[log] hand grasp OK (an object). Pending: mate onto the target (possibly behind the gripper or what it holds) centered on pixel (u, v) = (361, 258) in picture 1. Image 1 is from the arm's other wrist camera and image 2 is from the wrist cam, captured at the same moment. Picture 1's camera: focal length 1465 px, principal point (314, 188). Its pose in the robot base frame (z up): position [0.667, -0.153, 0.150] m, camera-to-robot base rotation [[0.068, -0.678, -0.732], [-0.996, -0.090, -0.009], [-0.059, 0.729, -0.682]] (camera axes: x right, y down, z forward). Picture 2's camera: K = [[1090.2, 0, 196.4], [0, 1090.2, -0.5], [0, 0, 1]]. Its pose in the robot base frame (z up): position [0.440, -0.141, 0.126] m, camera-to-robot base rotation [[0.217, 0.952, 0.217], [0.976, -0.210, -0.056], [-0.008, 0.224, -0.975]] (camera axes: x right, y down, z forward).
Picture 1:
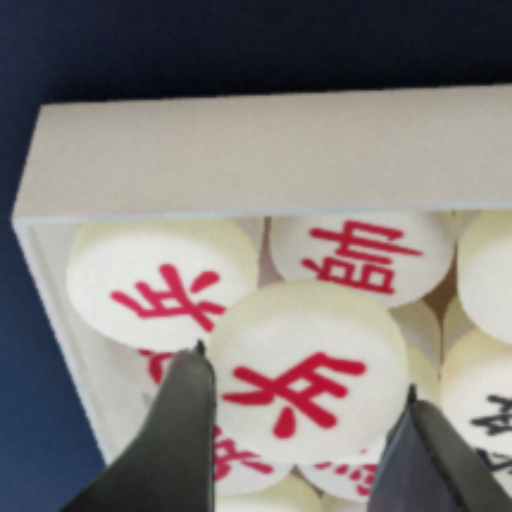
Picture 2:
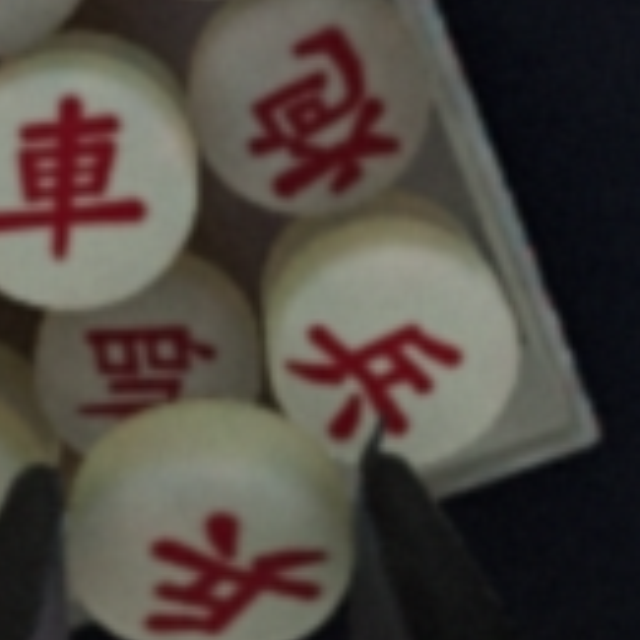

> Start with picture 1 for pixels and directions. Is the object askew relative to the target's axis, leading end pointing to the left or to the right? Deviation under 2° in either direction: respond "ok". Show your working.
Leading end at (305, 350)
10 mm back along its center line: (306, 402)
If it were straight, that would be at (300, 412)
The difference has a component of 5.1 px to the right
At about 7.8 px/mm, that's 5.1 / 7.8 = 0.7 mm
Its back end leans asin(0.7 / 10) = 4° that way, so its leading end points to the left
So: left
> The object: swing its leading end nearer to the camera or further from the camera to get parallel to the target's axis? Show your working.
Leading end at (305, 350)
10 mm back along its center line: (306, 402)
If it were straight, that would be at (300, 412)
The difference has a component of 8.8 px nearer to the camera
At about 4.46 px/mm, that's 8.8 / 4.46 = 2.0 mm
Its back end leans asin(2.0 / 10) = 12° that way, so its leading end points further from the camera
So: nearer
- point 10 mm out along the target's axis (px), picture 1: (358, 313)
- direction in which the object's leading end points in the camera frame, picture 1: [-0.01, -0.58, 0.81]
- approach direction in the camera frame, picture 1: [0.06, -0.73, 0.68]
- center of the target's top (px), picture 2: (146, 381)
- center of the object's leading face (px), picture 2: (209, 491)
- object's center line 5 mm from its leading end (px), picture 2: (209, 535)
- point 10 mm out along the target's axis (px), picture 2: (141, 435)
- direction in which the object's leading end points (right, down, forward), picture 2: [0.02, -0.42, 0.91]
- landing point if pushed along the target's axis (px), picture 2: (209, 384)
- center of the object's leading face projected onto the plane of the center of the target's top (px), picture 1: (313, 245)
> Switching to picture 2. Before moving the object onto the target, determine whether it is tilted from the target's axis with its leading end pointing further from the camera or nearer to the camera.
nearer
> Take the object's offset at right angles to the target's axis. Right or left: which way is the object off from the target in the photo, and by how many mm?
Right, 7.1 mm
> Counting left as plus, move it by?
7.1 mm
